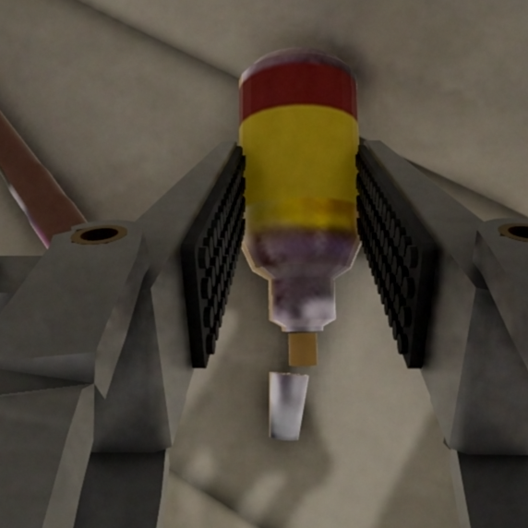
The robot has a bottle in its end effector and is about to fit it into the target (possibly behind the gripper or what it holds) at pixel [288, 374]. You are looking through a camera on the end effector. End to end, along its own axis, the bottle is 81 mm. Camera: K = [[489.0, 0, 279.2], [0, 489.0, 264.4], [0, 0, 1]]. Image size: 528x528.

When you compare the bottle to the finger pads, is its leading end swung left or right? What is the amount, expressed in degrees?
1 degree right
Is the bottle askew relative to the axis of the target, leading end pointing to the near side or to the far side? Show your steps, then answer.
Leading end at [303, 365]
50 mm back along its center line: [299, 179]
If it were straight, that would be at [317, 183]
The difference has a component of 4.0 px to the near side
At about 1.27 px/mm, that's 4.0 / 1.27 = 3.1 mm
Its rear end leans asin(3.1 / 50) = 4° that way, so its leading end points to the far side
Answer: far side
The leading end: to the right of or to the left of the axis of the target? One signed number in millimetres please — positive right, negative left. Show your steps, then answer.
Leading end at [303, 365], target at [288, 374]
Gap along the axis ≈ 2.8 mm
Pushed straight in, it lands at [302, 376]
Its miss has a component of 13.7 px right
Scale that way ≈ 3.78 px/mm
Offset = 13.7 / 3.78 = 3.6 mm
Answer: 3.6
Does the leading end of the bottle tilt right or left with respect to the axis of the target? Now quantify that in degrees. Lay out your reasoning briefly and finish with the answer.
Leading end at [303, 365]
50 mm back along its center line: [299, 179]
If it were straight, that would be at [317, 183]
The difference has a component of 18.0 px left
At about 3.62 px/mm, that's 18.0 / 3.62 = 5.0 mm
Its rear end leans asin(5.0 / 50) = 6° that way, so its leading end points right
Answer: 6 degrees right
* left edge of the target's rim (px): [272, 372]
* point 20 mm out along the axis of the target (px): [295, 300]
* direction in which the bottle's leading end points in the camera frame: [0.02, 0.99, -0.12]
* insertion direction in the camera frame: [-0.09, 0.98, -0.18]
